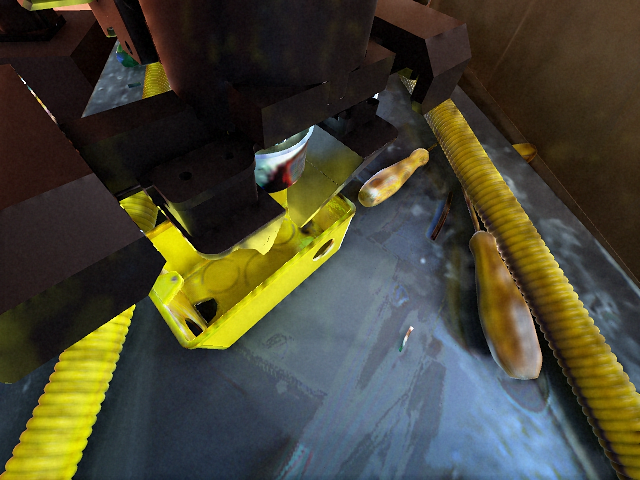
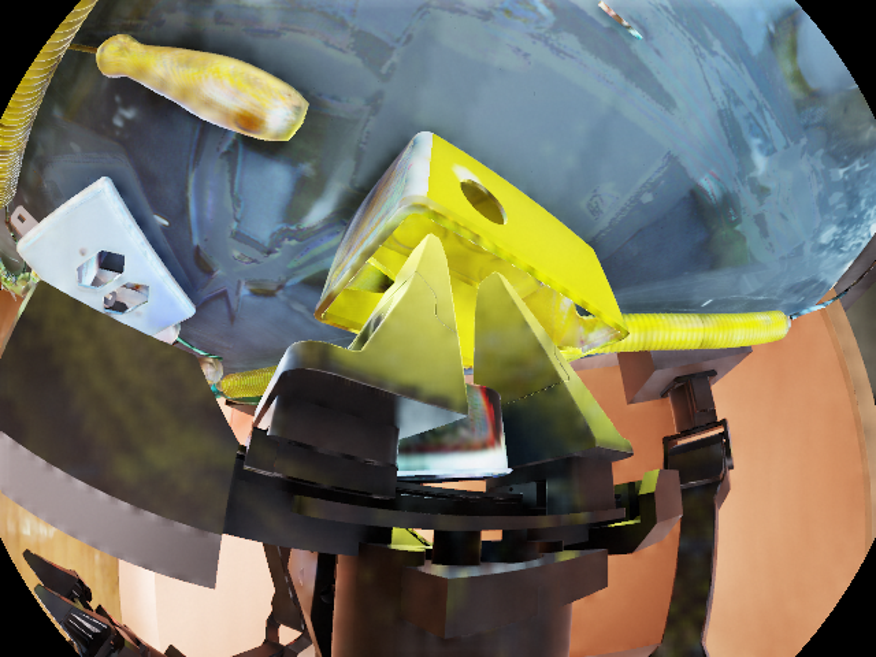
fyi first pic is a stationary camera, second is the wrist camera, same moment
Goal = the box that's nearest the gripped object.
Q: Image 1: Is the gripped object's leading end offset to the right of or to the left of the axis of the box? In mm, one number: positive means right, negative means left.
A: 16.9
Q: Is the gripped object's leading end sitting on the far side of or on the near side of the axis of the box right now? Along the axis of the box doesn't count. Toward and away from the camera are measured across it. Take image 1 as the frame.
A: far side
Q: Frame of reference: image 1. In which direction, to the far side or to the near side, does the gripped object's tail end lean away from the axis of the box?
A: near side
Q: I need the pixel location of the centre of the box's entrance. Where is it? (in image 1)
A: (247, 226)
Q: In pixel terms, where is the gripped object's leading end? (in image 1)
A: (264, 160)
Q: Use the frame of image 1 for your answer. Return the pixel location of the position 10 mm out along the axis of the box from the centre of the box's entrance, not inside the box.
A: (243, 215)
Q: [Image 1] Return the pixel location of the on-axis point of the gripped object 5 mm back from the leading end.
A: (262, 152)
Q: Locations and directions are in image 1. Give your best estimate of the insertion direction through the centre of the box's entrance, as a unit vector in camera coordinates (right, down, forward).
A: [-0.03, 0.51, 0.86]
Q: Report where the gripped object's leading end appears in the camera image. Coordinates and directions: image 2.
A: (436, 405)
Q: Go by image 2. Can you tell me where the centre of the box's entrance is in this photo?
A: (487, 327)
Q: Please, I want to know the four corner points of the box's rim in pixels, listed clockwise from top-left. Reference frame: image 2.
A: (407, 208), (624, 335), (519, 379), (320, 318)
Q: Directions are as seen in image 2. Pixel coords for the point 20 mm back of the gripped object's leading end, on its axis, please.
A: (439, 471)
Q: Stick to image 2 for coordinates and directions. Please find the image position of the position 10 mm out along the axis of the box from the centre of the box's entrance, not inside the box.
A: (488, 352)
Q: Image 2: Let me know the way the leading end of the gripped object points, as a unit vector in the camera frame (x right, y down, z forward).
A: [-0.05, -0.87, 0.49]
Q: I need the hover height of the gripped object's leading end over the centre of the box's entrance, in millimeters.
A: 31.8 mm
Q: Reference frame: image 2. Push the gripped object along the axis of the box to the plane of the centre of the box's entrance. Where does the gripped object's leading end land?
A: (437, 313)
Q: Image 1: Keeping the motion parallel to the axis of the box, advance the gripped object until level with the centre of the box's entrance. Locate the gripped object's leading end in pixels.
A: (272, 203)
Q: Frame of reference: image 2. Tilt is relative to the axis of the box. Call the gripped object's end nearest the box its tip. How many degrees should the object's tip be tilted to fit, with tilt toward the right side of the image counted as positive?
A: 3.2°
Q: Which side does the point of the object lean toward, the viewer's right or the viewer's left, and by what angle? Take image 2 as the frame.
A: The viewer's left, 3.2°
